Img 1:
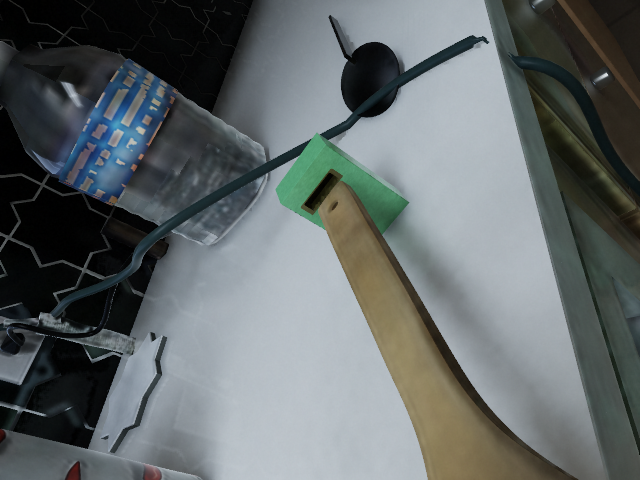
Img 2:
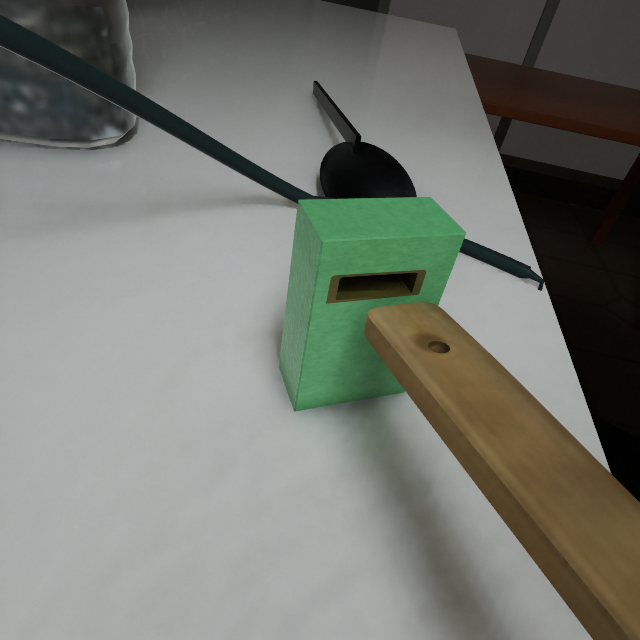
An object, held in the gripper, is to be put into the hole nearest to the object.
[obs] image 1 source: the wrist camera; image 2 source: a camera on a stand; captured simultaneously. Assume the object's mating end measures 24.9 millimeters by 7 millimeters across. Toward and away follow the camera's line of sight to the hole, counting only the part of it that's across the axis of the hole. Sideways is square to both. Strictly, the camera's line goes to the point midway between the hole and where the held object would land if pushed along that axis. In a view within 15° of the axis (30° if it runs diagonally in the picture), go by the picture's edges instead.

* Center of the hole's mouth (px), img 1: (321, 191)
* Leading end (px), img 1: (332, 196)
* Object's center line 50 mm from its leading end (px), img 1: (348, 227)
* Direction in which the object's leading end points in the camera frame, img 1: [-0.15, -0.41, 0.90]
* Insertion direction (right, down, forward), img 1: [-0.23, -0.49, 0.84]
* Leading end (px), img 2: (396, 312)
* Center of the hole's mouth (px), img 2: (377, 285)
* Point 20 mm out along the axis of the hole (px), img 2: (405, 328)
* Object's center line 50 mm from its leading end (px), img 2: (503, 432)
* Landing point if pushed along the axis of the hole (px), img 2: (384, 294)
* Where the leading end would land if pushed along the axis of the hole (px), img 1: (328, 190)

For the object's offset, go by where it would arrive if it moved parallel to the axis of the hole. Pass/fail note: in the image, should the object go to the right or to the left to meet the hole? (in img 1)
To the left

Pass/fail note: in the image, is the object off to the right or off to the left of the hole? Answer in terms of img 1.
Off to the right

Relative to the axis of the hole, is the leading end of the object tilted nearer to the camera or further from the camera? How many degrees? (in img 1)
Further, 7.5°

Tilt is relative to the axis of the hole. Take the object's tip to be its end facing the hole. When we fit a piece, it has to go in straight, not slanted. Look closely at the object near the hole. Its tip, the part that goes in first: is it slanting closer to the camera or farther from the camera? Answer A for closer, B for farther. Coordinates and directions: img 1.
B
